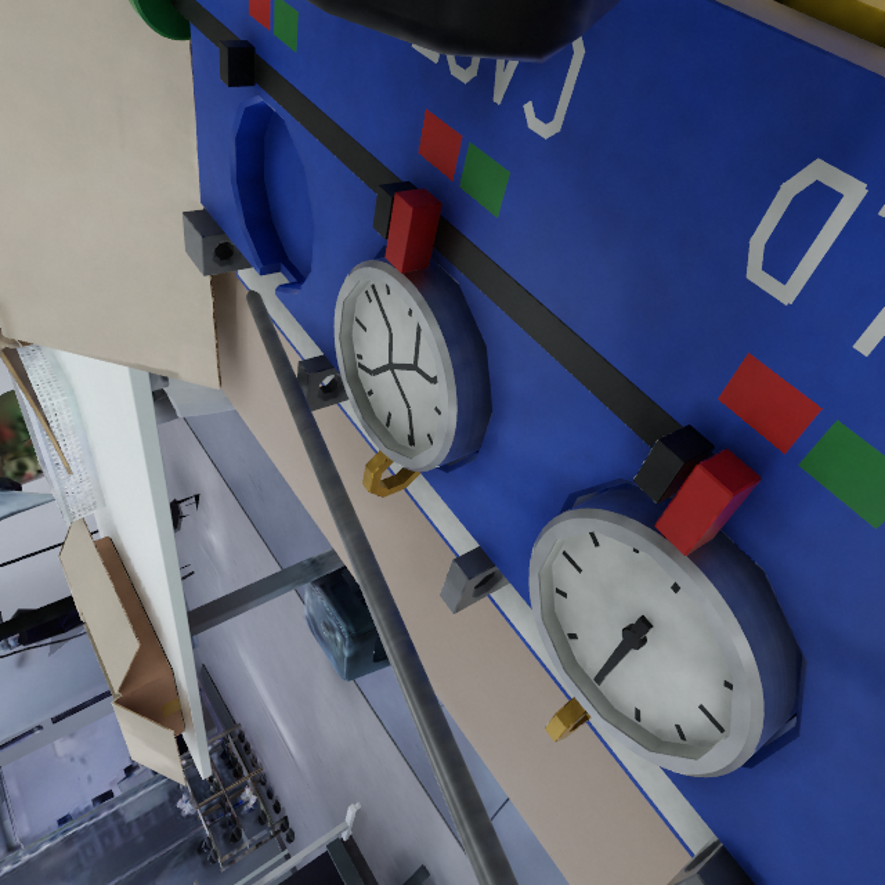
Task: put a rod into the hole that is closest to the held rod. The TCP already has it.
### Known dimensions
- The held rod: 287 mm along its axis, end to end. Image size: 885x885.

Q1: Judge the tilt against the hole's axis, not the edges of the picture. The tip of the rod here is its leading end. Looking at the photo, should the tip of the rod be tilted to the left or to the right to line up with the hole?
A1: To the left.
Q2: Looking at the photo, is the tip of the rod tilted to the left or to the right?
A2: To the right.
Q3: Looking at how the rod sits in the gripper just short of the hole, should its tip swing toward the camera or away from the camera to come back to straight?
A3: Its tip should swing 16° toward the camera.
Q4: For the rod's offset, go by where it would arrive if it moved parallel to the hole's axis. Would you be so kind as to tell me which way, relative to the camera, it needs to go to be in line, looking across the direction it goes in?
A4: Toward the camera
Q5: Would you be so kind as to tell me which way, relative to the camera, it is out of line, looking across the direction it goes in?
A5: Away from the camera
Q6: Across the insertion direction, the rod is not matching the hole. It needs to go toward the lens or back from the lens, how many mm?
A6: Toward the lens, 8.1 mm.
